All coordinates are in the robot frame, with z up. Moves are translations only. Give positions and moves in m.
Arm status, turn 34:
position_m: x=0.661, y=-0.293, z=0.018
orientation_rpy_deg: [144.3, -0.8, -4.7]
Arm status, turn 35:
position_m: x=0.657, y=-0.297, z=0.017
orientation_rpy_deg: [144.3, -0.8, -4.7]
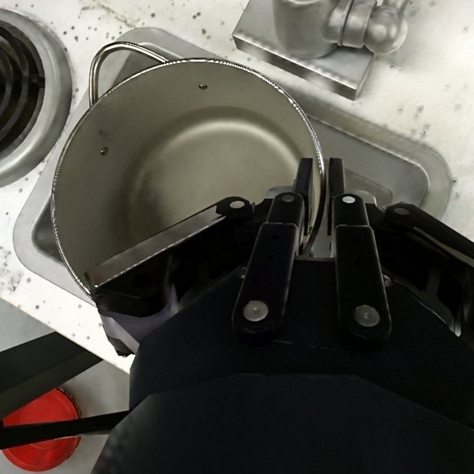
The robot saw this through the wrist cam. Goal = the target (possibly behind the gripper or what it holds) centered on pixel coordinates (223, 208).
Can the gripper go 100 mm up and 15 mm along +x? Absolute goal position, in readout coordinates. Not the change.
x=0.672, y=-0.297, z=0.117
